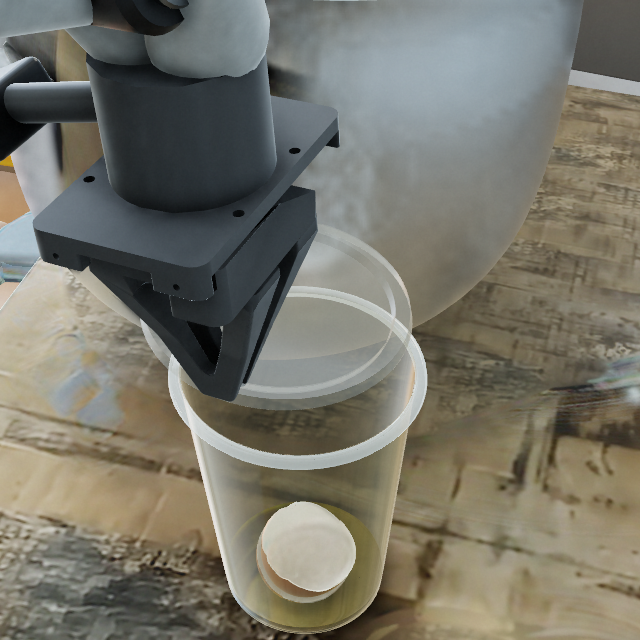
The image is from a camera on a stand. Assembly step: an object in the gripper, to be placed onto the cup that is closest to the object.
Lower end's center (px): (277, 310)
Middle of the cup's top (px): (297, 367)
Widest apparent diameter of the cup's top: 257 px
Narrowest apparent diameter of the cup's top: 179 px
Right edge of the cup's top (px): (427, 368)
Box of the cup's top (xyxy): [168, 283, 426, 463]
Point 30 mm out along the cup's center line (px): (298, 313)
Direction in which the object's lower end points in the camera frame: [-0.08, 0.72, 0.68]
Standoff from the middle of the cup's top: 22 mm
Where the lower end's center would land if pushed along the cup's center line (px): (276, 349)
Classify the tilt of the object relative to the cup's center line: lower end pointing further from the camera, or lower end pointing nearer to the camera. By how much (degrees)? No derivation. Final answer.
2° further
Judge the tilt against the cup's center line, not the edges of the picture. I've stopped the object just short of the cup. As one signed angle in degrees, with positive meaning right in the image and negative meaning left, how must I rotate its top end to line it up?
-3°
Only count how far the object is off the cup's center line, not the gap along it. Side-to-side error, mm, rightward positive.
-9 mm
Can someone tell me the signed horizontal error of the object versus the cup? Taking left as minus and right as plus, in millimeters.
-9 mm
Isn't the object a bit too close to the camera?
No
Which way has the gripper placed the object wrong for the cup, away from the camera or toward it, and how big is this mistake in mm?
Away from the camera, 11 mm.
